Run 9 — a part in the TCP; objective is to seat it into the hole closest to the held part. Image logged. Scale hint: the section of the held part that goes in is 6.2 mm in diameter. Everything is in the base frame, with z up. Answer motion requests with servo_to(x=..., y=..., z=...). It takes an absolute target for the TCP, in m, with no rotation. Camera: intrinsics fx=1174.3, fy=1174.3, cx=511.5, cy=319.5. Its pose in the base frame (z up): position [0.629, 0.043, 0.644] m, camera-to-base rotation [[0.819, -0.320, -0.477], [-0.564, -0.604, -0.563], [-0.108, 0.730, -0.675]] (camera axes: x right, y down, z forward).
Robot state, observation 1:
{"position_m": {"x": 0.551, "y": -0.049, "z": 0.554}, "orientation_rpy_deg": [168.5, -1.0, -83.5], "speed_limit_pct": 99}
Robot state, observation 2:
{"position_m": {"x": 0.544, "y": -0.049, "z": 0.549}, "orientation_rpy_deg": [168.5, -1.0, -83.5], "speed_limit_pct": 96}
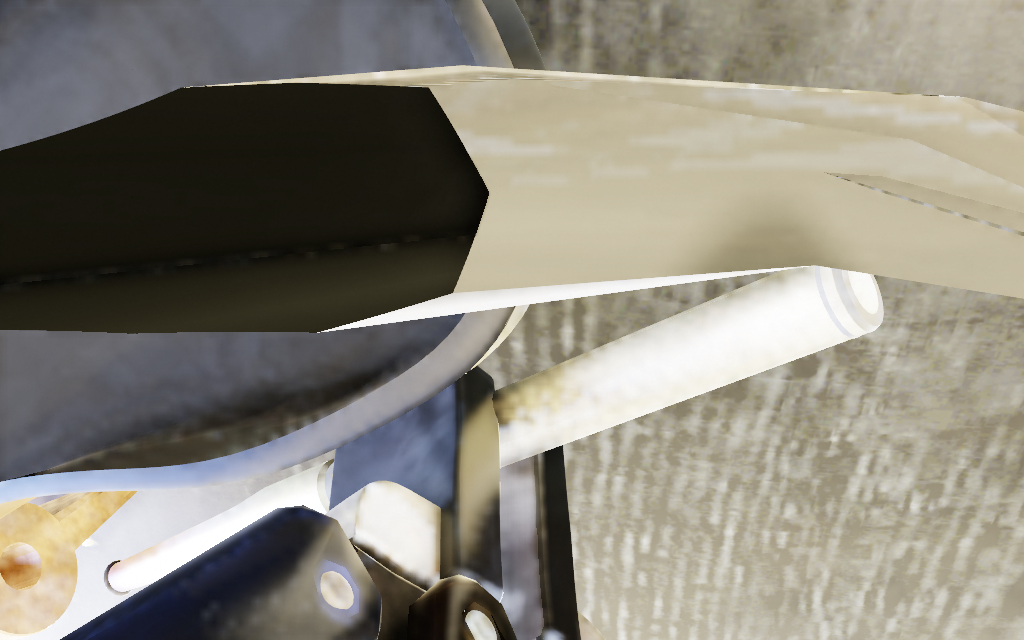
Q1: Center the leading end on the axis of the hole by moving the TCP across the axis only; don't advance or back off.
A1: servo_to(x=0.544, y=-0.037, z=0.551)
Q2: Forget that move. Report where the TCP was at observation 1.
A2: {"x": 0.551, "y": -0.049, "z": 0.554}
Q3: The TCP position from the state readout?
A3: {"x": 0.544, "y": -0.049, "z": 0.549}
